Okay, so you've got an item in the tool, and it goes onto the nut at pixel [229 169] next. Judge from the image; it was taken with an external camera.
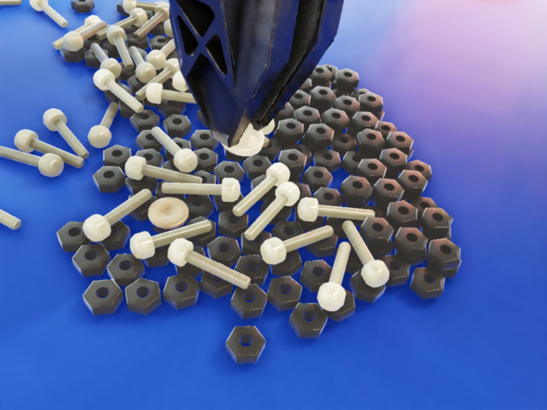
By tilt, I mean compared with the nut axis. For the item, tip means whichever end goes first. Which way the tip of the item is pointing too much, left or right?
It points too much to the left.
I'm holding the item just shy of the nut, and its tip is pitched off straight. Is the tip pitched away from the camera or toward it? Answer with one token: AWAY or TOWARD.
AWAY
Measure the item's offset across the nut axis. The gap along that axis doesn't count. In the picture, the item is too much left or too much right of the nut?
Too much right
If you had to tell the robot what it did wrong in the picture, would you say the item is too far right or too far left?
I'd say it's too far right.
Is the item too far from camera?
No
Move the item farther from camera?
Yes
